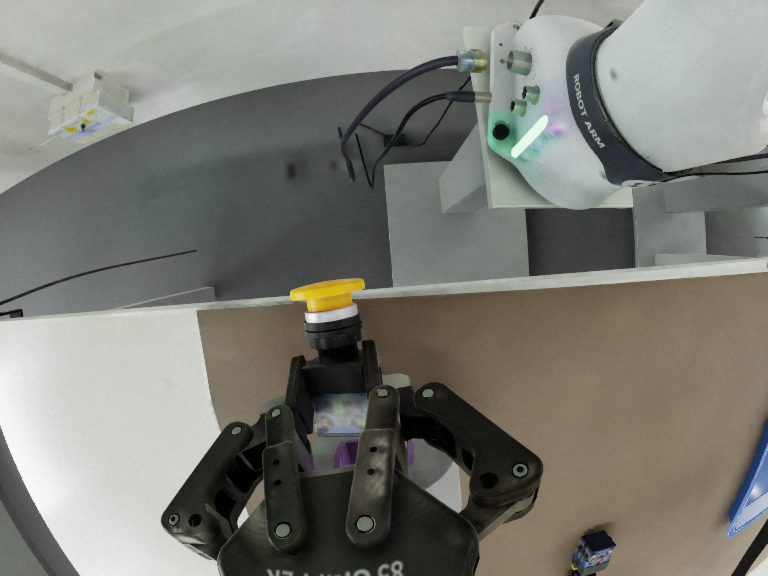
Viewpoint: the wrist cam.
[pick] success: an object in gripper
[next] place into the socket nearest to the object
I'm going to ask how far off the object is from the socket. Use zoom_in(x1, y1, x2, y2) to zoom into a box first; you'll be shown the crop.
zoom_in(200, 240, 500, 540)
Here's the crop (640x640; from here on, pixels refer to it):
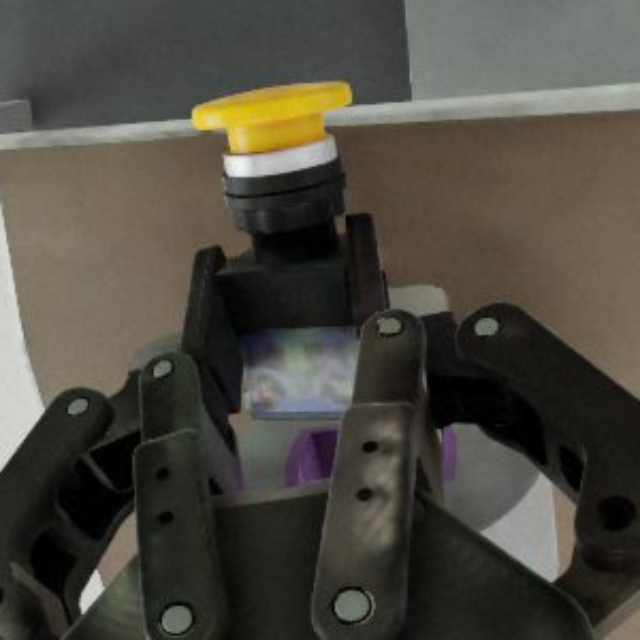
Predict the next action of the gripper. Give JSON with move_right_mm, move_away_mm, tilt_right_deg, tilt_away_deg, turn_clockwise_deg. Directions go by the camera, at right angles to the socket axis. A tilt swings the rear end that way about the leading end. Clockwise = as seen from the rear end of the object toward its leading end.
{"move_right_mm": 8.0, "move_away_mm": -0.1, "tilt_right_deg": -1, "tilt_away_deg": -1, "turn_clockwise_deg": -13}
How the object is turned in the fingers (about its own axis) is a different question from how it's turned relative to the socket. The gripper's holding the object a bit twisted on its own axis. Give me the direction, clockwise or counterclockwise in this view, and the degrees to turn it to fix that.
Counterclockwise, 12.3°
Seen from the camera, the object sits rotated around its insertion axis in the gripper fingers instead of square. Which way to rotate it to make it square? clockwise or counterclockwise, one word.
counterclockwise
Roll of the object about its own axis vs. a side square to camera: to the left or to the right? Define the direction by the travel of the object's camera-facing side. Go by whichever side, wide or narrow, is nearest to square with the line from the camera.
Left
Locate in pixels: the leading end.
[325, 393]
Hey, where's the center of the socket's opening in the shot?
[370, 453]
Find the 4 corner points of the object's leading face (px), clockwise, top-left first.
[280, 371], [402, 367], [379, 419], [243, 419]
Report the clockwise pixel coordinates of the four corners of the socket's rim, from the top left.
[303, 433], [437, 414], [448, 474], [293, 495]
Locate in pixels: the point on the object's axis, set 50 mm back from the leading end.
[289, 206]
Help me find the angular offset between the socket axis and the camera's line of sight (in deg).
57.6°
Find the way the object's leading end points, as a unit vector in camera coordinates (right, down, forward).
[0.15, 0.99, 0.08]
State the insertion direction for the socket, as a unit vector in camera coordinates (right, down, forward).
[0.16, 0.98, 0.10]
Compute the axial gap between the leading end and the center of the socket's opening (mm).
21 mm
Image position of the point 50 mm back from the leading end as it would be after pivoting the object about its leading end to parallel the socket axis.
[285, 208]
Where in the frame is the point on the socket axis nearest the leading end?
[356, 387]
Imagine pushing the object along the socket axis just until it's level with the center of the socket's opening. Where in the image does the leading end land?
[340, 459]
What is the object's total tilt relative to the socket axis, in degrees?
1.8°
